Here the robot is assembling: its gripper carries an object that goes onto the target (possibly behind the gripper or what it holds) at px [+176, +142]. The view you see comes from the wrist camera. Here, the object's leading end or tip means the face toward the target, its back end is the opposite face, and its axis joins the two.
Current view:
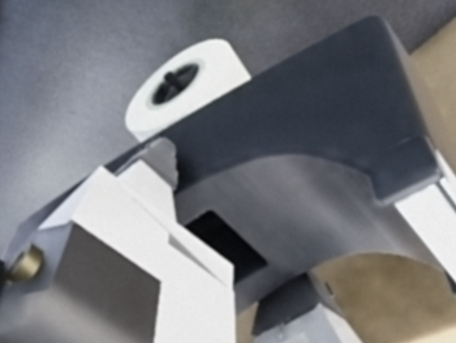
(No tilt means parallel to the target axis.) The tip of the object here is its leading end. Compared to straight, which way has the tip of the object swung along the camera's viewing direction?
Away from the camera

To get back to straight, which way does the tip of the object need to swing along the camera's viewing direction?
Toward the camera

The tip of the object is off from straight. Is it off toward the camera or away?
away

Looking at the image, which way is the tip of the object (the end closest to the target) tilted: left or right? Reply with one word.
left

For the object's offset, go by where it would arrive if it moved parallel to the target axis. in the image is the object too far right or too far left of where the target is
too far right

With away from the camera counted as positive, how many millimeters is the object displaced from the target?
1.1 mm
